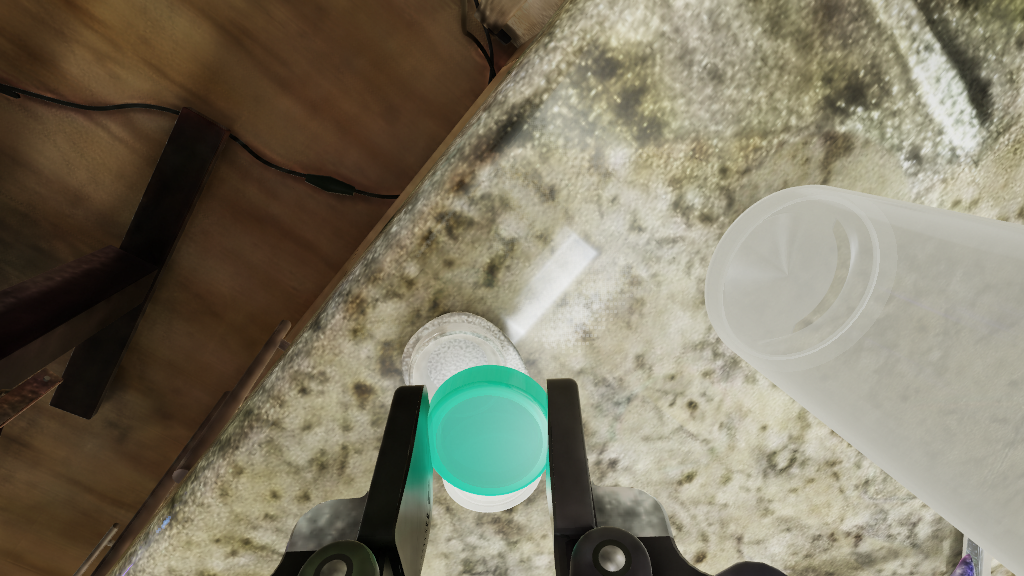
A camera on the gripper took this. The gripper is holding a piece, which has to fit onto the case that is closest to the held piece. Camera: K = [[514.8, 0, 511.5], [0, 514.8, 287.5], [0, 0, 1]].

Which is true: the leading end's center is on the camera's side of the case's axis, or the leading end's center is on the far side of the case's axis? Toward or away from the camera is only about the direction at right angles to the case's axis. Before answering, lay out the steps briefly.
Leading end at (491, 422), case at (458, 375)
Gap along the axis ≈ 22.4 mm
Pushed straight on, it lands at (482, 377)
Its miss has a component of 5.4 px away from the camera
Scale that way ≈ 3.13 px/mm
Offset = 5.4 / 3.13 = 1.7 mm
So: Far side

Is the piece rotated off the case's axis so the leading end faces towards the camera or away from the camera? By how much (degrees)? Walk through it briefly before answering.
If it were straight, the piece would be seen about 34° from end-on
It's seen about 32° from end-on
Its tail end leans 34 - 32 = 2° towards the camera, so its leading end points away from the camera
So: Away, 2°

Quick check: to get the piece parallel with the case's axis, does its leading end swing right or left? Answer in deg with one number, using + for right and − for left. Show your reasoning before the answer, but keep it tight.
Leading end at (491, 422)
10 mm back along its center line: (488, 446)
If it were straight, that would be at (495, 448)
The difference has a component of 6.7 px left
At about 4.47 px/mm, that's 6.7 / 4.47 = 1.5 mm
Its tail end leans asin(1.5 / 10) = 9° that way, so its leading end points right
So: -9

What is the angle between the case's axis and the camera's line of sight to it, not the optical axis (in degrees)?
29°
